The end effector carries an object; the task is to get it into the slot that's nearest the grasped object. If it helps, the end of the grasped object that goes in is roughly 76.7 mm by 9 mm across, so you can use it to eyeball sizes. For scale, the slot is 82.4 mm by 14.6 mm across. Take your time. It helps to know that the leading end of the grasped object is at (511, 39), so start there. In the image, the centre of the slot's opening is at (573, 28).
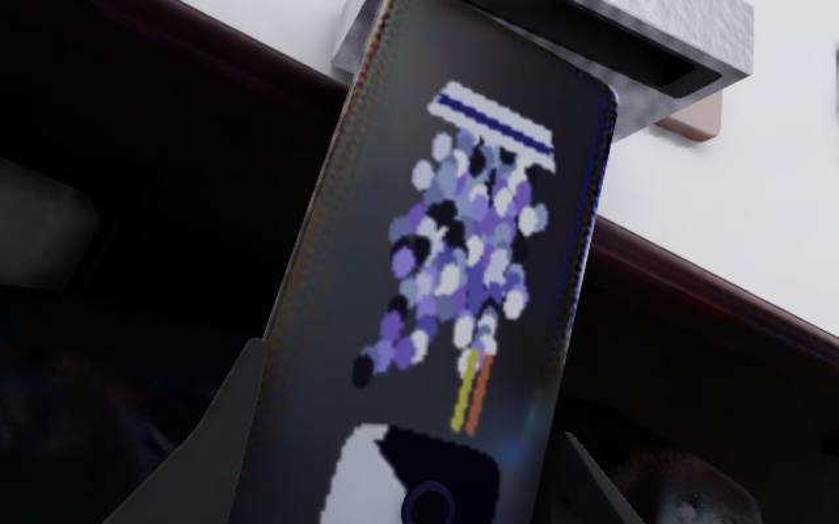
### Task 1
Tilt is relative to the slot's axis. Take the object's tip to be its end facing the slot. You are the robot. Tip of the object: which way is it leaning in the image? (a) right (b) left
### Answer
a
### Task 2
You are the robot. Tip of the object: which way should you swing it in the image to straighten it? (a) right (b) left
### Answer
b
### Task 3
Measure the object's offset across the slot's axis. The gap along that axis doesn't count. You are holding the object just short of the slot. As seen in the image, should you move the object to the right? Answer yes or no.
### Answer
Yes
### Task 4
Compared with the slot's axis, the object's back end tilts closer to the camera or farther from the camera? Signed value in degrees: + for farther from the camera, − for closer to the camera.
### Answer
-1
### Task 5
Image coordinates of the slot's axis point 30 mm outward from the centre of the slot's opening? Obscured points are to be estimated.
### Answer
(563, 121)
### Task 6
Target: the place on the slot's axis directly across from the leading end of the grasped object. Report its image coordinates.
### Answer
(571, 47)
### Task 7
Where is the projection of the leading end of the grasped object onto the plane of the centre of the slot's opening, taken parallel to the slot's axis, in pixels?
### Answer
(514, 20)
